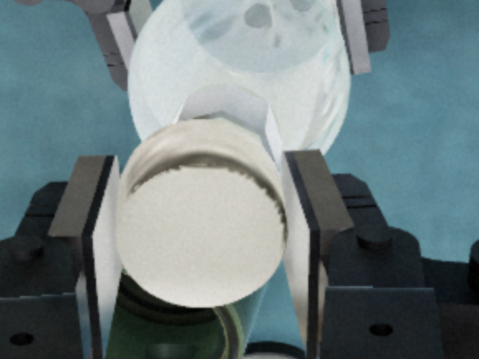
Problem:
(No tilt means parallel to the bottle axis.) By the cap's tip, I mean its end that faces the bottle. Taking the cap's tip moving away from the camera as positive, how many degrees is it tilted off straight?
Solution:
2.5°
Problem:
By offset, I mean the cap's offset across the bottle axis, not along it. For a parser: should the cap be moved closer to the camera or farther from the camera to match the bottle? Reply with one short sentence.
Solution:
It should be moved farther from the camera.
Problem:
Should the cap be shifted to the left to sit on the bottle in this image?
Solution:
No
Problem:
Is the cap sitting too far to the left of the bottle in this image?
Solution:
Yes
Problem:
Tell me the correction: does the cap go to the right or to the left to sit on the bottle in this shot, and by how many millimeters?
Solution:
To the right, 2.2 millimeters
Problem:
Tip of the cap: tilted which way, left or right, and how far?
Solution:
8.2° to the left
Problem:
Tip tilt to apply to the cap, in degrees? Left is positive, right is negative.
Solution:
-8.2°
